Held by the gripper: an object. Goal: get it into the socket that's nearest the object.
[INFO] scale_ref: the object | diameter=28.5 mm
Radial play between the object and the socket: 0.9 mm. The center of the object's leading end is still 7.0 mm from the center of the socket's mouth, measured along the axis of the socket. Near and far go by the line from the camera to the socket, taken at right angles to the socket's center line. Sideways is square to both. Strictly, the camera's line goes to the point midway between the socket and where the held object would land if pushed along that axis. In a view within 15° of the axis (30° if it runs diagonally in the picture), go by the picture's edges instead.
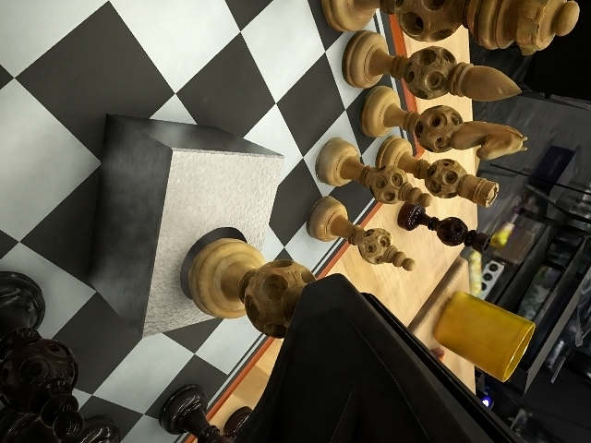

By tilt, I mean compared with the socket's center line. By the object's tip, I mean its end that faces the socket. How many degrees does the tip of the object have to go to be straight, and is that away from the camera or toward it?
27°, toward the camera

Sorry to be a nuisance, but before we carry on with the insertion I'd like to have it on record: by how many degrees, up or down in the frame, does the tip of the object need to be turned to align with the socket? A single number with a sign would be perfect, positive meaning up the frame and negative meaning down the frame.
+8°

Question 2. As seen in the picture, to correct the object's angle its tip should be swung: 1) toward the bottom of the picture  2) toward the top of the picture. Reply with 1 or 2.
2
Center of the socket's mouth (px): (215, 264)
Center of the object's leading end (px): (225, 277)
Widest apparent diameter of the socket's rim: 84 px
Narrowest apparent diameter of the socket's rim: 56 px
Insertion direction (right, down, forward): [-0.70, -0.38, 0.61]
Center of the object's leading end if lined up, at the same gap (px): (227, 273)
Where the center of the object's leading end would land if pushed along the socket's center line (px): (214, 268)
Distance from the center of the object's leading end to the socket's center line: 2 mm
